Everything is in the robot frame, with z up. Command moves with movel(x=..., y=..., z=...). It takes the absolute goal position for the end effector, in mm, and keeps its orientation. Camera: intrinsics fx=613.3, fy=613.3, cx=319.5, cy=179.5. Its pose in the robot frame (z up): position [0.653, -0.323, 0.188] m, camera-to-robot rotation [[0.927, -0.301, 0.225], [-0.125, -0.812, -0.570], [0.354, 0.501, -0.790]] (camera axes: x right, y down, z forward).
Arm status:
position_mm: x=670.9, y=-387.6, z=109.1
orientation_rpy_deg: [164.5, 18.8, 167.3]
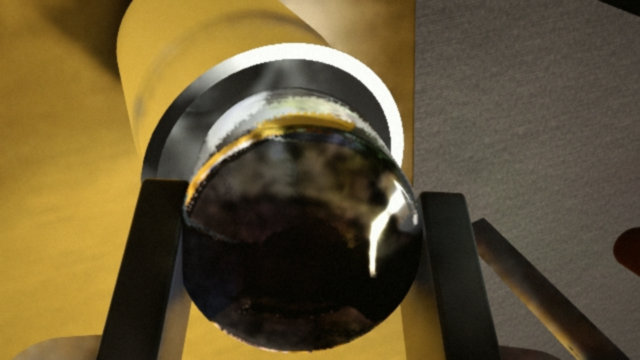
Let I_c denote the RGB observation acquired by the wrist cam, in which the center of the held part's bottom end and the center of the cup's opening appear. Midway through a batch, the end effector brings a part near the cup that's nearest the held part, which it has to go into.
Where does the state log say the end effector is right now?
x=670.9, y=-387.6, z=109.1
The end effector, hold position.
movel(x=670.9, y=-387.6, z=109.1)
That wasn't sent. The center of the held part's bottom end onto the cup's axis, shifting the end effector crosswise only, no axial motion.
movel(x=671.2, y=-392.7, z=109.1)
